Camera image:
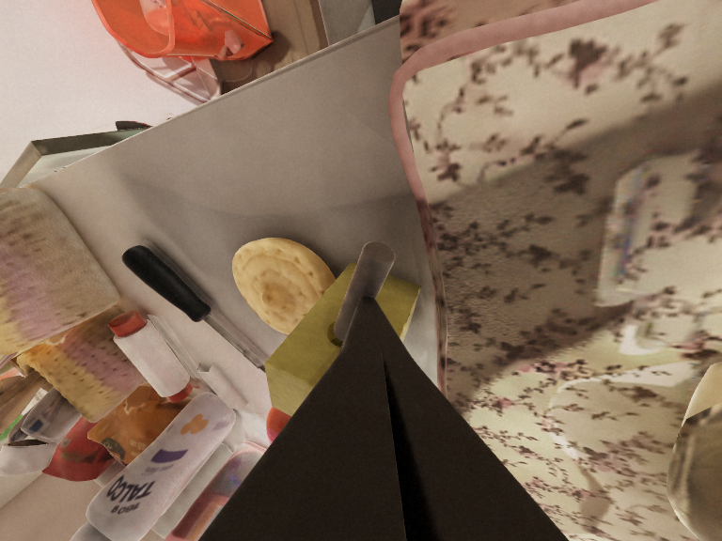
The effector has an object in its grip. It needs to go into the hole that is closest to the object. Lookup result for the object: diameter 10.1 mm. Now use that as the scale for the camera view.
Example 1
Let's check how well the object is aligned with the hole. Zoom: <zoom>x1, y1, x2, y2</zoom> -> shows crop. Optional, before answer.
<zoom>280, 230, 440, 390</zoom>
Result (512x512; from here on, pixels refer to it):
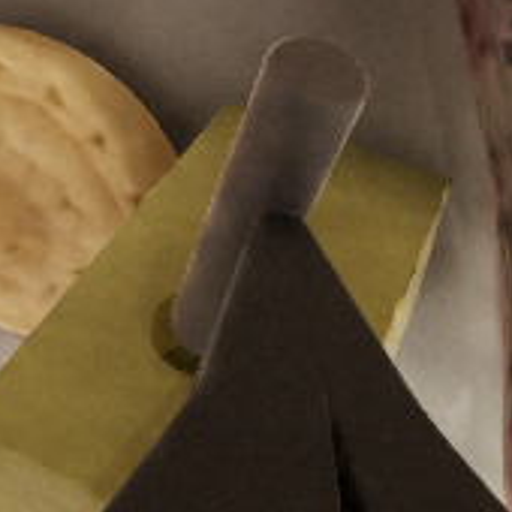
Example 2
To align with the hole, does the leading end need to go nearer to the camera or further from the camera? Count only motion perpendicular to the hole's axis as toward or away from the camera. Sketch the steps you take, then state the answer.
Leading end at [207, 329], hole at [208, 328]
Gap along the axis ≈ 2.0 mm
Pushed straight in, it lands at [206, 339]
Its miss has a component of 10.6 px nearer to the camera
Scale that way ≈ 6.11 px/mm
Offset = 10.6 / 6.11 = 1.7 mm
So: Further
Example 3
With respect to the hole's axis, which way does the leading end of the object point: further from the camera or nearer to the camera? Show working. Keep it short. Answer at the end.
Leading end at [207, 329]
30 mm back along its center line: [274, 172]
If it were straight, that would be at [226, 140]
The difference has a component of 22.0 px nearer to the camera
At about 5.92 px/mm, that's 22.0 / 5.92 = 3.7 mm
Its tail end leans asin(3.7 / 30) = 7° that way, so its leading end points further from the camera
So: Further
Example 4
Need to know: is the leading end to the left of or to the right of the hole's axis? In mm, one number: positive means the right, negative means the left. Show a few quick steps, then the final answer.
Leading end at [207, 329], hole at [208, 328]
Gap along the axis ≈ 2.0 mm
Pushed straight in, it lands at [206, 339]
Its miss has a component of 0.9 px to the left
Scale that way ≈ 7.8 px/mm
Offset = 0.9 / 7.8 = 0.1 mm
So: -0.1
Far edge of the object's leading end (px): [211, 295]
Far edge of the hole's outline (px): [212, 285]
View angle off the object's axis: 35°
